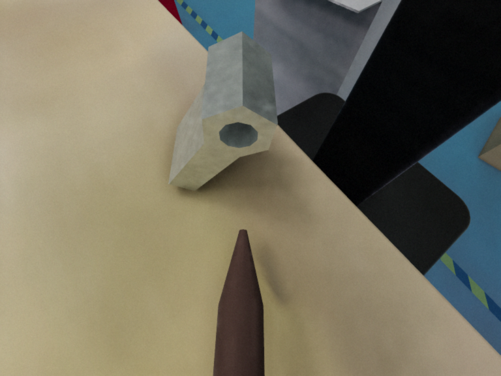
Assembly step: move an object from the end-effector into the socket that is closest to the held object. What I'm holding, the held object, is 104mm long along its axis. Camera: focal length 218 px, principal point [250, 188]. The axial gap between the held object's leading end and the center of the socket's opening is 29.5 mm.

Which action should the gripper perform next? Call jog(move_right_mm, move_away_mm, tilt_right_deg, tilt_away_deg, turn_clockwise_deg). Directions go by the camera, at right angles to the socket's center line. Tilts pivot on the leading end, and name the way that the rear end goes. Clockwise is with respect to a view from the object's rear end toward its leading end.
jog(-1.2, -1.1, 2, 5, 0)
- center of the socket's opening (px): [238, 136]
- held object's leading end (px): [243, 230]
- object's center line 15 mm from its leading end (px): [241, 295]
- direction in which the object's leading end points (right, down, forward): [0.01, -0.86, 0.51]
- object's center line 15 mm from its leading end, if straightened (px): [243, 295]
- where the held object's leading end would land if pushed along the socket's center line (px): [242, 138]
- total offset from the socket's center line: 2 mm
